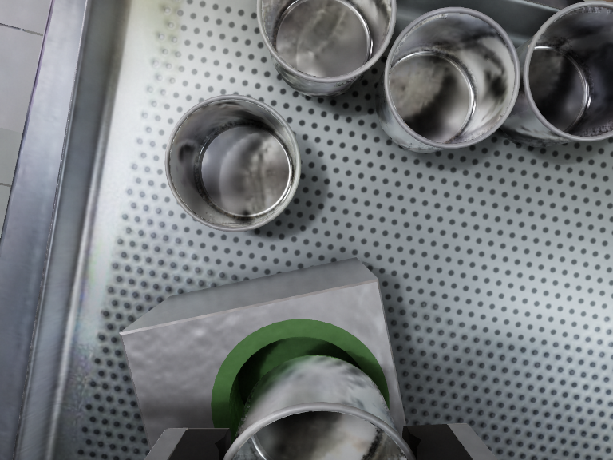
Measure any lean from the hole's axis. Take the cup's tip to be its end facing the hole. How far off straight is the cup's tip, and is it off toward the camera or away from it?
4°, toward the camera
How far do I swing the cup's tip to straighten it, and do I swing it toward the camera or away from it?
4°, away from the camera
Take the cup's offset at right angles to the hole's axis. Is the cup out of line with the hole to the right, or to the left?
right
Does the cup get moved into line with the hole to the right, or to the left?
left
